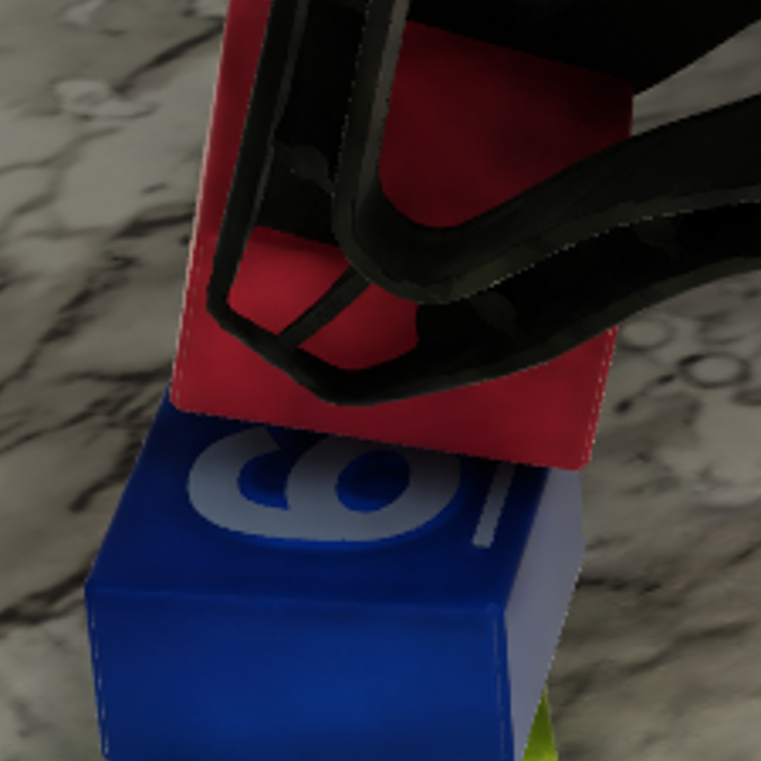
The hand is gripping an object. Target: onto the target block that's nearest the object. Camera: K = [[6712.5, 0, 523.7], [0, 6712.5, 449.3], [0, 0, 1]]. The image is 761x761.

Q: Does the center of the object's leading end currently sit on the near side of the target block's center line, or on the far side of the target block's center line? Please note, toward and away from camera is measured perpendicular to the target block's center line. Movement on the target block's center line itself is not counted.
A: Far side
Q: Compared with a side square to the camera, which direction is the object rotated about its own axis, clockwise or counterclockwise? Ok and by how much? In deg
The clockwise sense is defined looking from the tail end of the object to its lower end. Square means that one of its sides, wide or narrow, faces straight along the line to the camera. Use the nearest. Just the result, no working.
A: Counterclockwise, 3.1°
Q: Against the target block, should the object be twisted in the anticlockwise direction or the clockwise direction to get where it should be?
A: clockwise
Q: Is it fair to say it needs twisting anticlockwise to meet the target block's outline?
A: No
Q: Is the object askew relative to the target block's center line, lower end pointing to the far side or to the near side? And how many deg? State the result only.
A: Far side, 6.3°
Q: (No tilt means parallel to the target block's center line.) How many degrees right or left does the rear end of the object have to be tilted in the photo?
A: 12.0° left.
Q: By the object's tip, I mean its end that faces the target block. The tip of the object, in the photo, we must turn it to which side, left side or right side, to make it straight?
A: right
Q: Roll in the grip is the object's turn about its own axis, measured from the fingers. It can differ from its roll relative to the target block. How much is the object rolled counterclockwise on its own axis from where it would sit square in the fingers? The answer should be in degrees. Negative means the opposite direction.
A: 10.0
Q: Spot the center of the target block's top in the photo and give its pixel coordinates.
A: (332, 478)
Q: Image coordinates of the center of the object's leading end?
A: (390, 315)
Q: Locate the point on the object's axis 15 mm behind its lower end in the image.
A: (422, 145)
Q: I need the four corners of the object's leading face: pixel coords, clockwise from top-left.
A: (202, 159), (601, 222), (586, 479), (166, 413)
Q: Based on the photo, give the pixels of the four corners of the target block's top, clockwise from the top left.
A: (173, 354), (579, 374), (503, 611), (75, 587)
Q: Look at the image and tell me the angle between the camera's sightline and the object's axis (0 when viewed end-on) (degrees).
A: 53.5°
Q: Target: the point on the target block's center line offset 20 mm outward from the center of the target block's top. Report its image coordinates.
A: (312, 231)
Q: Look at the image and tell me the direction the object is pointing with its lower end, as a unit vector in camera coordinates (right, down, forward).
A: [-0.16, 0.78, 0.61]
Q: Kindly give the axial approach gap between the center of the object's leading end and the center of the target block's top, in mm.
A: 5.1 mm
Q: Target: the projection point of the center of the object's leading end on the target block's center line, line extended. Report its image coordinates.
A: (327, 416)
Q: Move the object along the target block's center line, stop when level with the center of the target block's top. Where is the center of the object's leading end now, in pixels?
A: (394, 377)
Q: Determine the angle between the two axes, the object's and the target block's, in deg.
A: 13.6°
